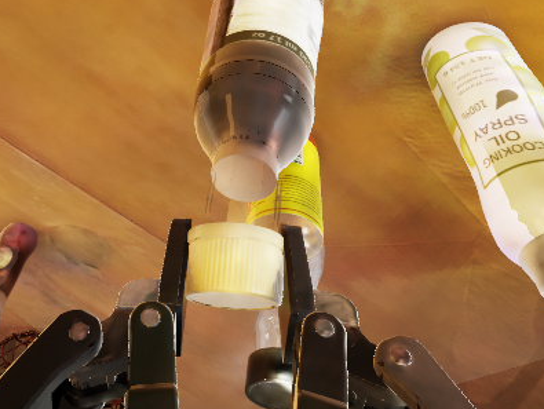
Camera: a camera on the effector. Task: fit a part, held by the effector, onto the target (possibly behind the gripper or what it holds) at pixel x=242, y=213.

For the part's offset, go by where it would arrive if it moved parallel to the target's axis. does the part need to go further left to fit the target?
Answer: no
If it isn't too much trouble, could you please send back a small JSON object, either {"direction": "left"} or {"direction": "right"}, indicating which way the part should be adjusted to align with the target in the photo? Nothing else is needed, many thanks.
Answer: {"direction": "right"}
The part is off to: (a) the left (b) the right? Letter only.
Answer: a
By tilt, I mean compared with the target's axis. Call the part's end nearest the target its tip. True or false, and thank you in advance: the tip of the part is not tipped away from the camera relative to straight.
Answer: True
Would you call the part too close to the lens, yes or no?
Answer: No
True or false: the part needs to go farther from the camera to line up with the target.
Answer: False
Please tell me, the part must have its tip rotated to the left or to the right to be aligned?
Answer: To the right.
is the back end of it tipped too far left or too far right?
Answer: right
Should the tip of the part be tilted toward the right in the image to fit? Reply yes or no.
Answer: yes
